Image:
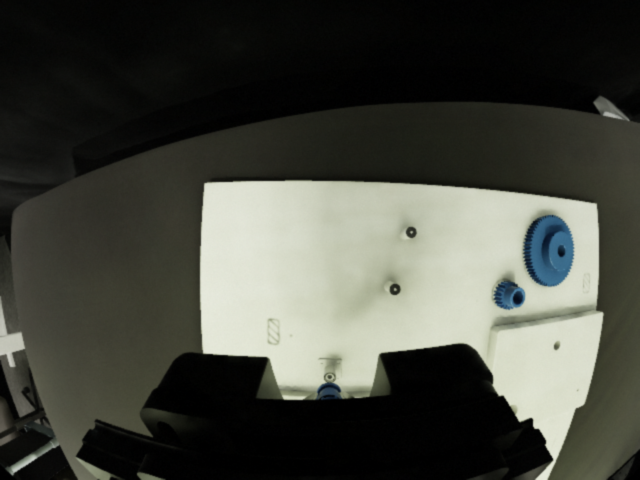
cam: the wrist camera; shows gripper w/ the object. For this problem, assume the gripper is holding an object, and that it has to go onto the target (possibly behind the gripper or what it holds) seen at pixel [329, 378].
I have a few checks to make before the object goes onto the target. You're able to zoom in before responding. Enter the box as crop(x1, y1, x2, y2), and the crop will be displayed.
crop(280, 330, 380, 430)
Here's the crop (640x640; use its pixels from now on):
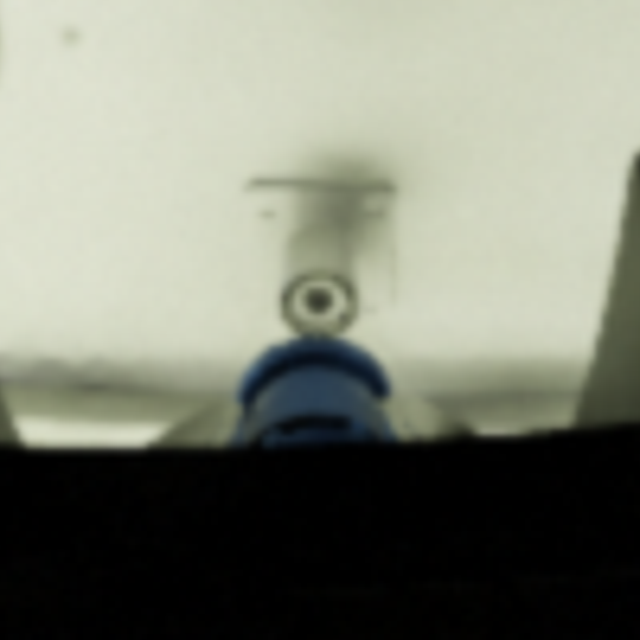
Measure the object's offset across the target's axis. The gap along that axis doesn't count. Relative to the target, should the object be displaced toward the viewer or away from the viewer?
Away from the viewer
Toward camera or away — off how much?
5 mm toward the camera.
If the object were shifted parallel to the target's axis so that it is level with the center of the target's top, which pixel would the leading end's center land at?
[314, 269]
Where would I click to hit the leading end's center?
[314, 400]
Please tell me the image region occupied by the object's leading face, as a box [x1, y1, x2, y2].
[235, 333, 394, 464]
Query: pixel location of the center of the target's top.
[319, 308]
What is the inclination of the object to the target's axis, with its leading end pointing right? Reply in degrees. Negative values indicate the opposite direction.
-0.9
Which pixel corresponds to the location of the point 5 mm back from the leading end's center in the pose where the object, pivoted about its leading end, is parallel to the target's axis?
[314, 425]
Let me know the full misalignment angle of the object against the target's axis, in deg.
1.1°
